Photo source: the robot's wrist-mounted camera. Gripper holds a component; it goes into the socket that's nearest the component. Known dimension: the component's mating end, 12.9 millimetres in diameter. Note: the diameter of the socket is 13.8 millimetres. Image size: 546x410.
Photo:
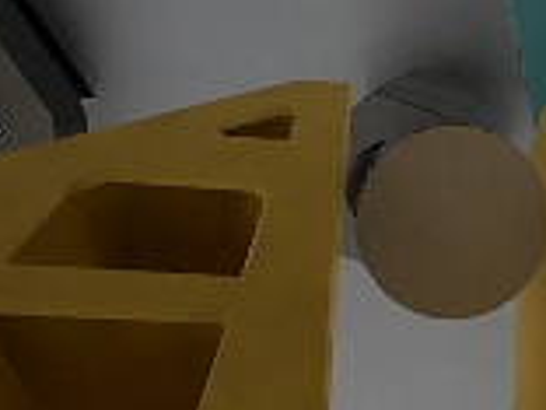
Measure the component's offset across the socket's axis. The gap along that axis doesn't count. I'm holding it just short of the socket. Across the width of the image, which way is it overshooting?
To the right.
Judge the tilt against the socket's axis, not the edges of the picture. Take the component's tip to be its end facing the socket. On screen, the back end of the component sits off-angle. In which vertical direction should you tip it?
Down
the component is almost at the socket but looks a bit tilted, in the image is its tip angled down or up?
its tip is angled down.
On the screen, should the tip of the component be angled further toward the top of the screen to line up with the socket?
Yes
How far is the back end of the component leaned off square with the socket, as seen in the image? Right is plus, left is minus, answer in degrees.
11.3°
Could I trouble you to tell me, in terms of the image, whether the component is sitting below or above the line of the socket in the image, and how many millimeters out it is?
Above, 2.0 mm
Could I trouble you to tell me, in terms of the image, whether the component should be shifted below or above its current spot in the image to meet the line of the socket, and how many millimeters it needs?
Below, 2.0 mm
